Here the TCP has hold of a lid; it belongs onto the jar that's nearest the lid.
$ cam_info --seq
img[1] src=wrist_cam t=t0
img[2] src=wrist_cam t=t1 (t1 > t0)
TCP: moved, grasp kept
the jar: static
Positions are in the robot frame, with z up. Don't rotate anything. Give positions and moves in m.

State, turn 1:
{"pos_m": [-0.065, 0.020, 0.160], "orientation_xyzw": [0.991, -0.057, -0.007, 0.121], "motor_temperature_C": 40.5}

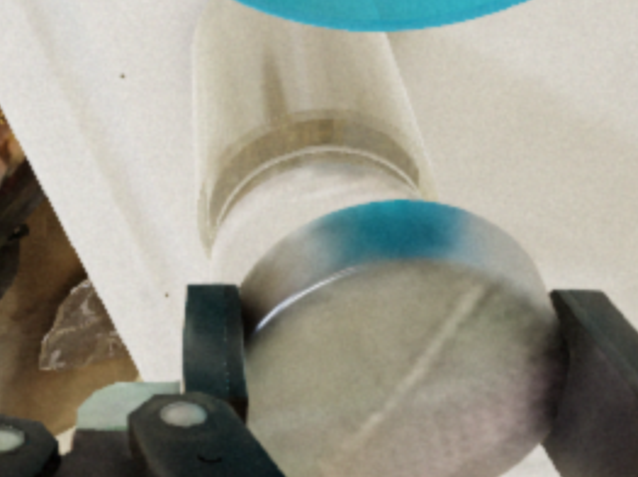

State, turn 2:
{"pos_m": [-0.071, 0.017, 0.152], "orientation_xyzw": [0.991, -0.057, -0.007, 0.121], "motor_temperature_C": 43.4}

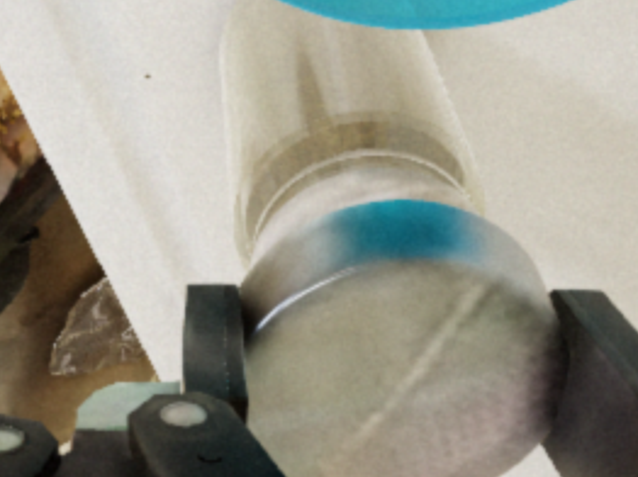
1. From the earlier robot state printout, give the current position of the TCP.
[-0.071, 0.017, 0.152]
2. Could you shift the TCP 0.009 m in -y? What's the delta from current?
[0.000, -0.009, 0.000]
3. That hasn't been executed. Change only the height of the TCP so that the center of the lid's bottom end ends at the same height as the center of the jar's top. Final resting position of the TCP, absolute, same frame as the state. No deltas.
[-0.071, 0.017, 0.134]
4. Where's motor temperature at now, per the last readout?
43.4 C
